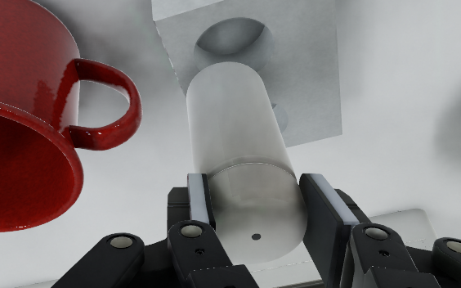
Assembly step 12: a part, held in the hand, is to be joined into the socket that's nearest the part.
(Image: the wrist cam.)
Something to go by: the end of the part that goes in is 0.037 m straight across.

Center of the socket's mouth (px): (233, 51)
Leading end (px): (224, 93)
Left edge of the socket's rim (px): (194, 60)
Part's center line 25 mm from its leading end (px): (231, 125)
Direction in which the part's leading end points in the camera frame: [-0.02, -0.62, 0.78]
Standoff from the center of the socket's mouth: 11.5 mm
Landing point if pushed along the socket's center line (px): (221, 77)

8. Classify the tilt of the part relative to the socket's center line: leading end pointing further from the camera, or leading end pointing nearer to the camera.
Further

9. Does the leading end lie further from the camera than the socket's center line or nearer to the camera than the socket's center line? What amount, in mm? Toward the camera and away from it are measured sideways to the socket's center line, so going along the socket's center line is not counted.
Further, 14.3 mm

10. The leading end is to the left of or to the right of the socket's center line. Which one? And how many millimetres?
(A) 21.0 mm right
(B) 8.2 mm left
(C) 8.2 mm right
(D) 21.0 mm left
B

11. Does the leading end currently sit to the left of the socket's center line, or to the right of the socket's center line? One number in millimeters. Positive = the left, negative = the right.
8.2
